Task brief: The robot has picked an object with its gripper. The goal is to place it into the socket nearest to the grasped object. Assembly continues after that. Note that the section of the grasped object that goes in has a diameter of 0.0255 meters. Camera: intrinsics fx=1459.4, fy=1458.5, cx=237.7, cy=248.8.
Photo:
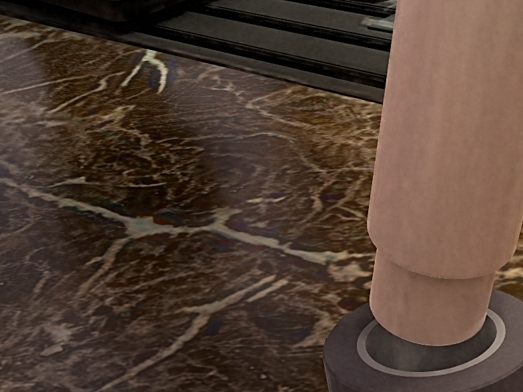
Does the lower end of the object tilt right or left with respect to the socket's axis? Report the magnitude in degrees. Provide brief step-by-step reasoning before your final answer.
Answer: Lower end at (426, 311)
50 mm back along its center line: (464, 113)
If it were straight, that would be at (395, 97)
The difference has a component of 64.8 px right
At about 5.06 px/mm, that's 64.8 / 5.06 = 12.8 mm
Its tail end leans asin(12.8 / 50) = 15° that way, so its lower end points left
=> 15 degrees left
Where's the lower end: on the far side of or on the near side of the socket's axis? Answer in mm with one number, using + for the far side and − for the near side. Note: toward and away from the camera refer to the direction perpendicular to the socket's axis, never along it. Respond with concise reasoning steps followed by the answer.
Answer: Lower end at (426, 311), socket at (430, 336)
Gap along the axis ≈ 6.4 mm
Pushed straight in, it lands at (430, 336)
Its miss has a component of 0.4 px to the far side
Scale that way ≈ 2.3 px/mm
Offset = 0.4 / 2.3 = 0.2 mm
=> 0.2
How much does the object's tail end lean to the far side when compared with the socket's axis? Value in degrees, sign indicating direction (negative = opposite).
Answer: -10
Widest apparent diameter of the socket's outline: 132 px
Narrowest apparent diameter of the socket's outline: 66 px
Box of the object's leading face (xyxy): [368, 276, 484, 348]
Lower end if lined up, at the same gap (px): (426, 311)
